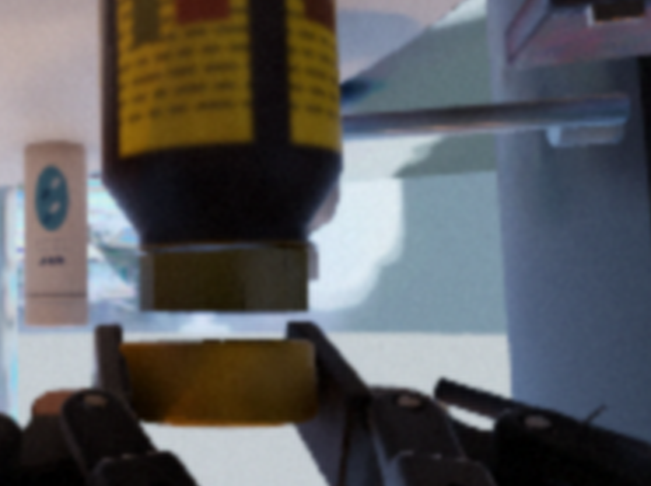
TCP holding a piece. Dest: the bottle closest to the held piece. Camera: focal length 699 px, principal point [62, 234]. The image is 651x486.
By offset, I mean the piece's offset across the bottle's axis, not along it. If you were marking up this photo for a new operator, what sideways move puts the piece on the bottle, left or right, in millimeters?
Right, 2.4 mm
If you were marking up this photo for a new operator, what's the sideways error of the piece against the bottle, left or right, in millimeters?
Left, 2.4 mm
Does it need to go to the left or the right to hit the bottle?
right
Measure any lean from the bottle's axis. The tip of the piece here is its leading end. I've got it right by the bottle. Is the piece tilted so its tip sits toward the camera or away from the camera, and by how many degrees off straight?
Tip away from the camera, 3°
